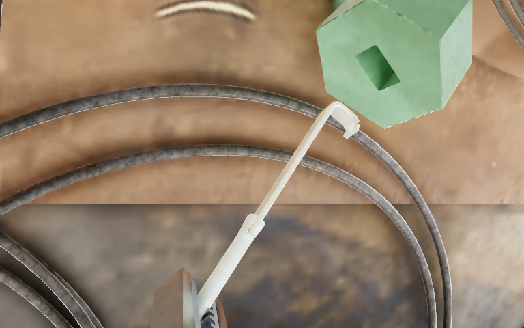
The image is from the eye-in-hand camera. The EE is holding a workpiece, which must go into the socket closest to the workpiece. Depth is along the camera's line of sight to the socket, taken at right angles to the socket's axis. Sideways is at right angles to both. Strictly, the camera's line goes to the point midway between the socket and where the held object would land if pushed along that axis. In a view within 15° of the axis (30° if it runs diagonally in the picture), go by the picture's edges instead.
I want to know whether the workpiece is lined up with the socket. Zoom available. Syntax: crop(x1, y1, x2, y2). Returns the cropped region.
crop(210, 0, 470, 260)
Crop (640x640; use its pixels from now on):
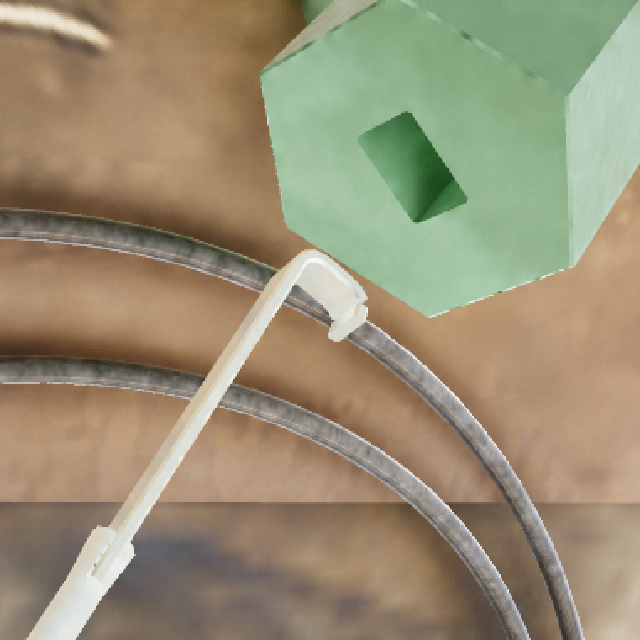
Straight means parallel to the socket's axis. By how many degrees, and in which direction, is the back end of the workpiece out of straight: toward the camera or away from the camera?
3°, away from the camera
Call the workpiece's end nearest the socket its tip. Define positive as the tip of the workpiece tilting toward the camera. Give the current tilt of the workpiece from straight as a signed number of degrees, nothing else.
3
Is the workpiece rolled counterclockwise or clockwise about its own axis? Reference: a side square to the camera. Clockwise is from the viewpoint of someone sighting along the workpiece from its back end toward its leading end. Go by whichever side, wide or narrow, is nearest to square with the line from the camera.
clockwise
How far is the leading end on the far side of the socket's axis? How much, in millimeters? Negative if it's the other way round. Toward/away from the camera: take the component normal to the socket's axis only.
+2
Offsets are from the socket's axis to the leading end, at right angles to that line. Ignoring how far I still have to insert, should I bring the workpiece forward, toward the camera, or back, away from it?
I should bring it forward.
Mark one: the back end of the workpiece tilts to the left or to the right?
right
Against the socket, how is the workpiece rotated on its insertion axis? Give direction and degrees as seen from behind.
Anticlockwise 13°
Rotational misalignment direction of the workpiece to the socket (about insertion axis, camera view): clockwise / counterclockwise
counterclockwise
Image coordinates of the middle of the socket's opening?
[411, 169]
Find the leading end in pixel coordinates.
[330, 278]
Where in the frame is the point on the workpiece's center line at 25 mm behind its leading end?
[265, 383]
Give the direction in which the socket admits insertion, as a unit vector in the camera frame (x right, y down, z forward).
[0.54, -0.60, 0.59]
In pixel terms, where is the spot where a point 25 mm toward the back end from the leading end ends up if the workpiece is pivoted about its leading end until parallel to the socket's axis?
[256, 368]
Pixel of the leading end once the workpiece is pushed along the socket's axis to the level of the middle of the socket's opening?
[410, 179]
